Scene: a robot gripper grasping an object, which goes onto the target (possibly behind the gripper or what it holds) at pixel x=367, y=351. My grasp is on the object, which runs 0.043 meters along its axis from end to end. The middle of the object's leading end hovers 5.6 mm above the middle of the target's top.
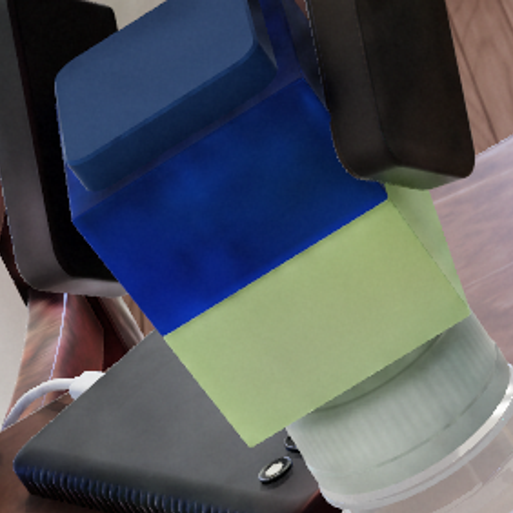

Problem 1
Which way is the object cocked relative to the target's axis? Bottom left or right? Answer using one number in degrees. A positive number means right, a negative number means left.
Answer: 3
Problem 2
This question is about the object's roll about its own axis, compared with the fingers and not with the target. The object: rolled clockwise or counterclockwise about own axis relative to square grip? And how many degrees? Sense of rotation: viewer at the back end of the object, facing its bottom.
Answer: 26 degrees counterclockwise
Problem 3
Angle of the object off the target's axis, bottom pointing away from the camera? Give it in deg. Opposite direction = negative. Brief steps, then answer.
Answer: Bottom at (343, 318)
30 mm back along its center line: (212, 142)
If it were straight, that would be at (217, 124)
The difference has a component of 9.7 px towards the camera
At about 2.56 px/mm, that's 9.7 / 2.56 = 3.8 mm
Its back end leans asin(3.8 / 30) = 7° that way, so its bottom points away from the camera
So: 7
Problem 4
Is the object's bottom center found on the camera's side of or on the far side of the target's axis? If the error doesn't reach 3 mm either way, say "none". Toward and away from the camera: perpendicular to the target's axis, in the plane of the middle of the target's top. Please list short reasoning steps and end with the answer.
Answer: Bottom at (343, 318), target at (367, 351)
Gap along the axis ≈ 5.6 mm
Pushed straight on, it lands at (365, 353)
Its miss has a component of 0.7 px towards the camera
Scale that way ≈ 3.04 px/mm
Offset = 0.7 / 3.04 = 0.2 mm
So: none
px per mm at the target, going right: 8.0
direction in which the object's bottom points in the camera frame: [0.50, 0.68, 0.53]
